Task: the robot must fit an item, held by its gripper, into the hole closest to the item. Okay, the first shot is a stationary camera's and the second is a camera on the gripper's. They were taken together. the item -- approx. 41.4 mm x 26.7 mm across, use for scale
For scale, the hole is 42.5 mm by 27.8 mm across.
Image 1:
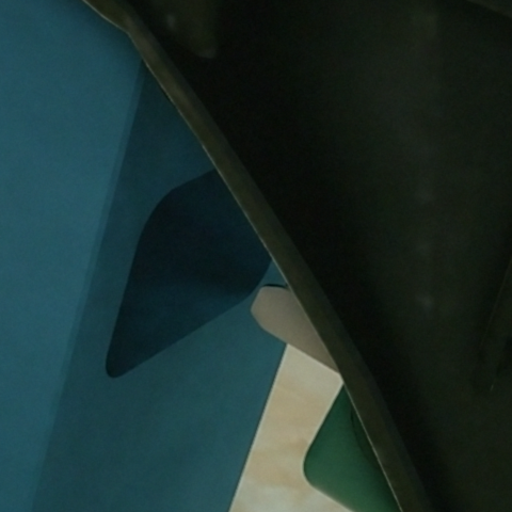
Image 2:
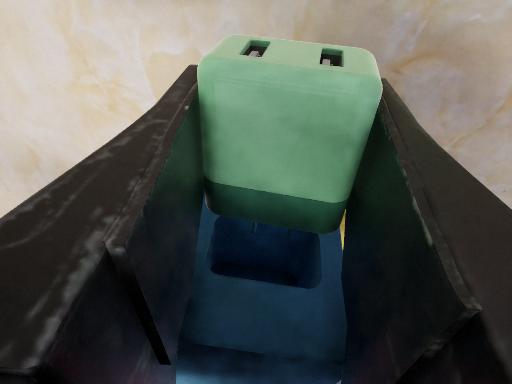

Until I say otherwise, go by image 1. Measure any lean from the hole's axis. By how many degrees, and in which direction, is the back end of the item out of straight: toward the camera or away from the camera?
8°, away from the camera
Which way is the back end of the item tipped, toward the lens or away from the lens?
Away from the lens
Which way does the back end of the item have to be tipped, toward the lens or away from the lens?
Toward the lens
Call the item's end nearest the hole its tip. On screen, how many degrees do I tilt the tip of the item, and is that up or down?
2°, down
